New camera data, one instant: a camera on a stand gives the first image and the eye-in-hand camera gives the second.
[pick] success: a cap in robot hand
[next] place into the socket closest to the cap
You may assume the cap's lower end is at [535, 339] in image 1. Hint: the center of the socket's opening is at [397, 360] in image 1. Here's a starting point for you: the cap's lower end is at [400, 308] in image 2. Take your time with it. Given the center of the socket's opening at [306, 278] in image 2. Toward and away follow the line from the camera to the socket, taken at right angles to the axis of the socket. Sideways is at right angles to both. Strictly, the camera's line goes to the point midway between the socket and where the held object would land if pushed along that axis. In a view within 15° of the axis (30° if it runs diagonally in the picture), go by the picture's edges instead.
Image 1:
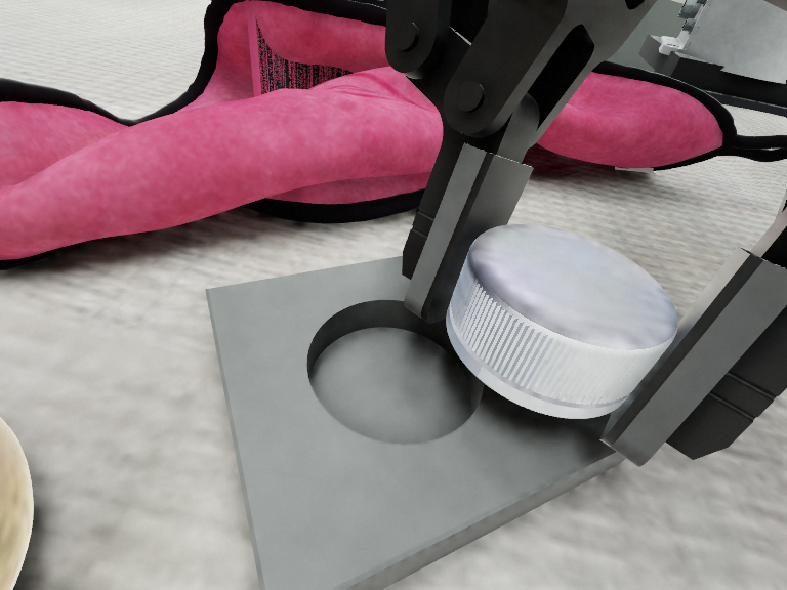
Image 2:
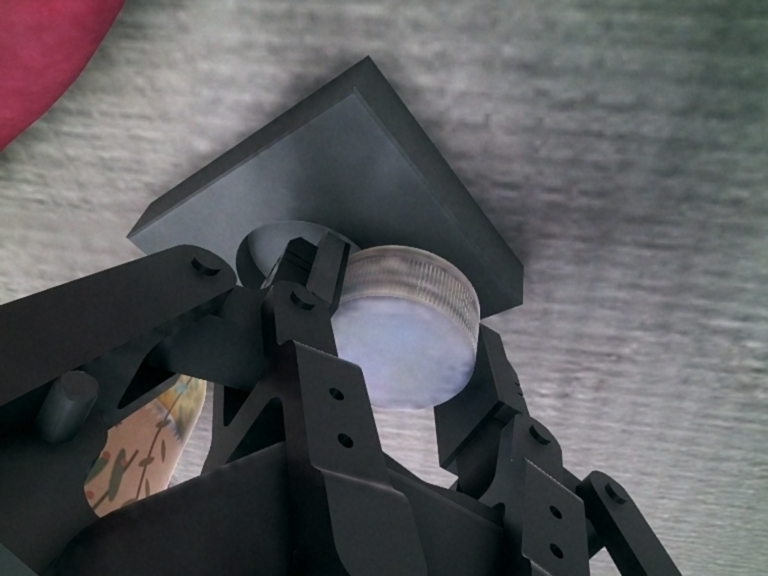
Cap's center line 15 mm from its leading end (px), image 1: [565, 285]
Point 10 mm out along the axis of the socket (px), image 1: [403, 331]
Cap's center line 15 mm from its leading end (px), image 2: [392, 350]
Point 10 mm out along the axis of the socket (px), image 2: [297, 304]
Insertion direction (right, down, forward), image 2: [0.17, -0.68, 0.71]
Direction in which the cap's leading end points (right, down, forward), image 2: [0.15, -0.64, 0.75]
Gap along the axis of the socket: 12 mm
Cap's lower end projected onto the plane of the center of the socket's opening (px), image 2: [407, 276]
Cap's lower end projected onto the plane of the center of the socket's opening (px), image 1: [516, 373]
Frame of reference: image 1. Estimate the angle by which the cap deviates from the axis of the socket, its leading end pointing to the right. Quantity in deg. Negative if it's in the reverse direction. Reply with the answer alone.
0
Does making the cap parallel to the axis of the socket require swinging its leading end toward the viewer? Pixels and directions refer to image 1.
No
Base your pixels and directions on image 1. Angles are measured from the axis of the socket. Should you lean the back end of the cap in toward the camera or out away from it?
toward
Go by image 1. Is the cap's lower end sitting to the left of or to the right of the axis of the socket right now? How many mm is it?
Right, 27 mm
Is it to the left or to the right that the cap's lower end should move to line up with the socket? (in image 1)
Left
